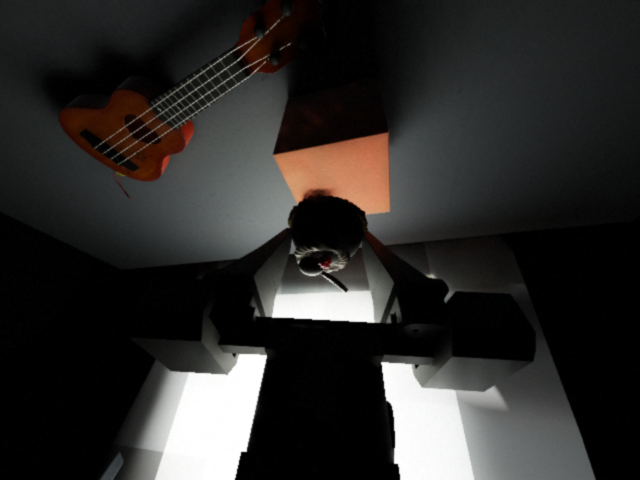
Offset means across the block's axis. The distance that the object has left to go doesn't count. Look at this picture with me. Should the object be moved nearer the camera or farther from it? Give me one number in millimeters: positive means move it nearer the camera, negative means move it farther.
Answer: -15.4 mm
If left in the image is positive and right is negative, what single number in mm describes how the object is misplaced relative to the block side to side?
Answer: +8.1 mm
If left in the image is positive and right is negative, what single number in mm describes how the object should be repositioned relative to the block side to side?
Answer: -8.1 mm
